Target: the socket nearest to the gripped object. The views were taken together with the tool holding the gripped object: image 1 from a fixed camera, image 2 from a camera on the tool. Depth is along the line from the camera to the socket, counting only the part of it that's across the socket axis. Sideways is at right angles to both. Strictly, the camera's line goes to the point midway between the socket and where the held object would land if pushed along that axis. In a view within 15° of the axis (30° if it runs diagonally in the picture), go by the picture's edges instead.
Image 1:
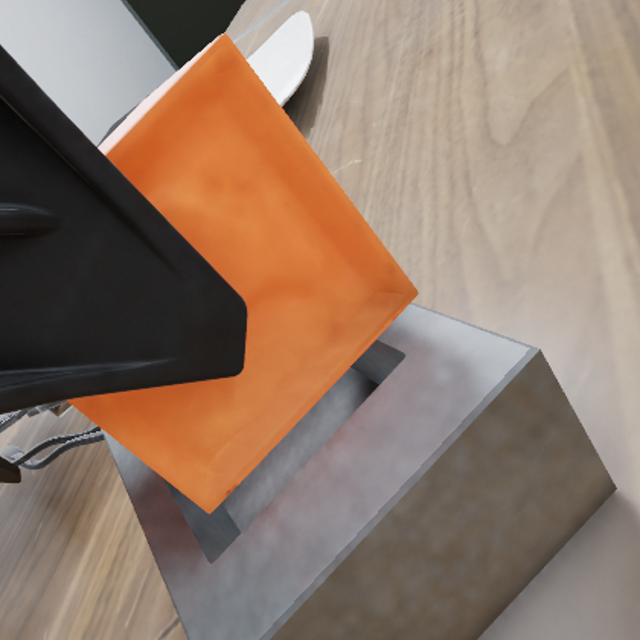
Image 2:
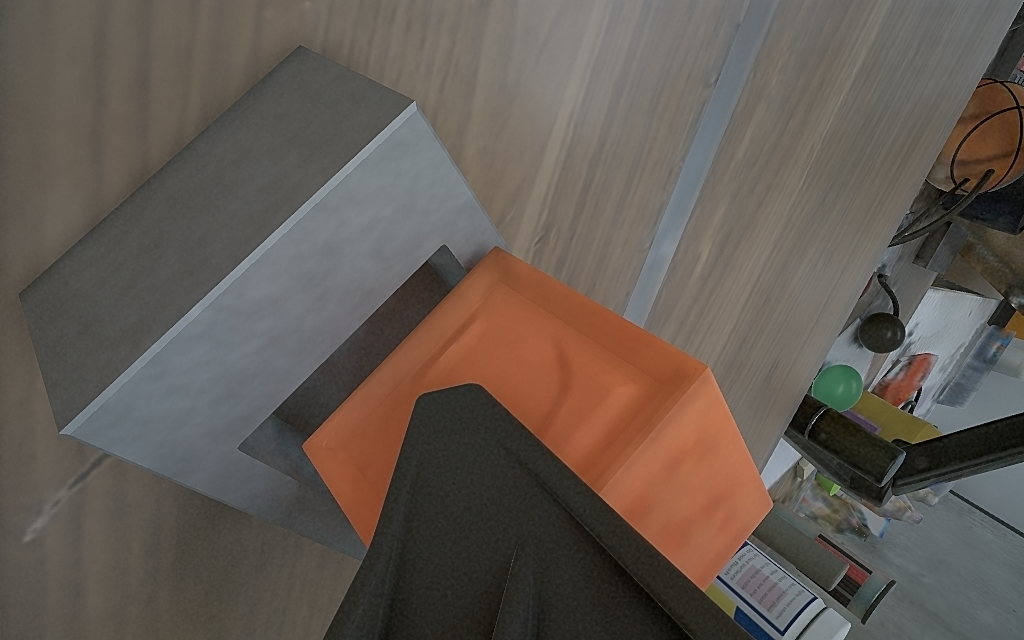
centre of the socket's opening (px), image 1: (245, 398)
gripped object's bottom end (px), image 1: (254, 359)
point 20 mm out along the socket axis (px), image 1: (191, 348)
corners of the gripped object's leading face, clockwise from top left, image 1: (283, 259), (421, 293), (210, 516), (146, 402)
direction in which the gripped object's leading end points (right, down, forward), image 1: [0.67, 0.65, 0.37]
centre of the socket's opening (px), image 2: (415, 403)
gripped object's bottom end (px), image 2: (469, 407)
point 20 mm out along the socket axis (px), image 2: (465, 457)
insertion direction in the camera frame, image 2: [-0.62, -0.47, 0.63]
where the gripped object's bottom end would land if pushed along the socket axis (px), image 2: (448, 386)
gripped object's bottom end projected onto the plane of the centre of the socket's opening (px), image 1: (276, 381)
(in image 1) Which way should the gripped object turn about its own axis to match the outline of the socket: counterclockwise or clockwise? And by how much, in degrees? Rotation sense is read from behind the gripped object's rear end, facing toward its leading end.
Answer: 0 degrees
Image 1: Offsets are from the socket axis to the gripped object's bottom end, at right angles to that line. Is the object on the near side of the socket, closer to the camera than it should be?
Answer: Yes
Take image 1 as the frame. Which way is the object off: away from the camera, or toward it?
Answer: toward
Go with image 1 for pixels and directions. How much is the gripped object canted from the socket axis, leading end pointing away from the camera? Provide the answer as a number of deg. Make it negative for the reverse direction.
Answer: -6
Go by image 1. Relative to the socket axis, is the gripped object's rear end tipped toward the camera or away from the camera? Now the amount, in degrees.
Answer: 6 degrees away
